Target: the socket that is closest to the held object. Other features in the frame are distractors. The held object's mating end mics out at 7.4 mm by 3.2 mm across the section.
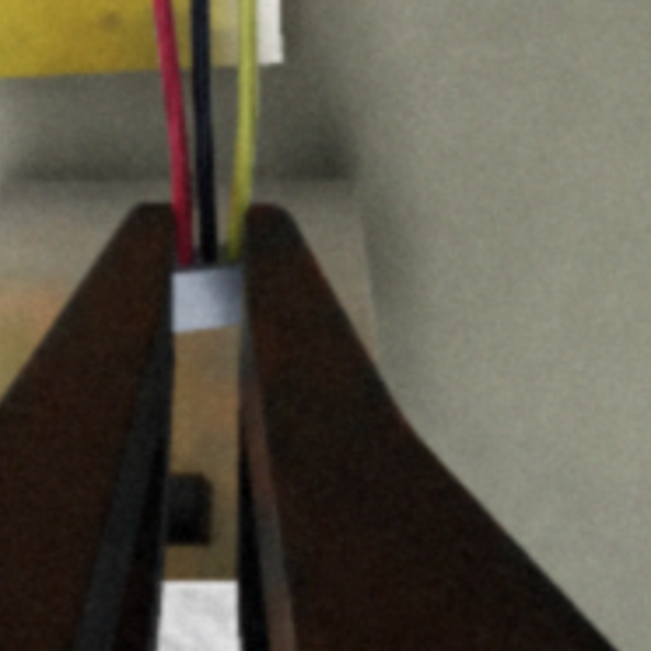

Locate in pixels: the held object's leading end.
(208, 317)
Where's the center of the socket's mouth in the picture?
(137, 508)
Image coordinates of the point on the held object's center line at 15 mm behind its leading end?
(210, 168)
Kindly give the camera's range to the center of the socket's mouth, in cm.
13.4 cm
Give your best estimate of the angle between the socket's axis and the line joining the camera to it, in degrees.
42 degrees
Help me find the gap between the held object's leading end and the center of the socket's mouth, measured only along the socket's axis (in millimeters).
20 mm
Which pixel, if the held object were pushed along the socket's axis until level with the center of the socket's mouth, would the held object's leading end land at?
(209, 504)
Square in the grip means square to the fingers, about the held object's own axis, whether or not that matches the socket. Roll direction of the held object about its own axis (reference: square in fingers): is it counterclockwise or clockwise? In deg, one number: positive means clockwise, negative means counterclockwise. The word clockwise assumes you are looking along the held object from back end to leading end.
-11
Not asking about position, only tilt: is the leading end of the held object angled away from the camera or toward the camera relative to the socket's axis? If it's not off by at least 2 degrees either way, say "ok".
Away
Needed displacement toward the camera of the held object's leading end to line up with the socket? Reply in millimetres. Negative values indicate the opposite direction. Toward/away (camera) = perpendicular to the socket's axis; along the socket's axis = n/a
0
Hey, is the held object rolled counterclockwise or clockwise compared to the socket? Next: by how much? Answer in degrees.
Counterclockwise, 10 degrees
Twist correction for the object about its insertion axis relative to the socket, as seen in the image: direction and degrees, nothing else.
clockwise 10°
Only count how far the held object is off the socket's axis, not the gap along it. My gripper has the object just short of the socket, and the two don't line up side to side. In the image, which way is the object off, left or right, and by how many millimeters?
Right, 6 mm
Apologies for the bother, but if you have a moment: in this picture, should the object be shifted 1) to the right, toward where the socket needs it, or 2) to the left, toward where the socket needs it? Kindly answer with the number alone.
2
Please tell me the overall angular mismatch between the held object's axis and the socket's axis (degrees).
5 degrees
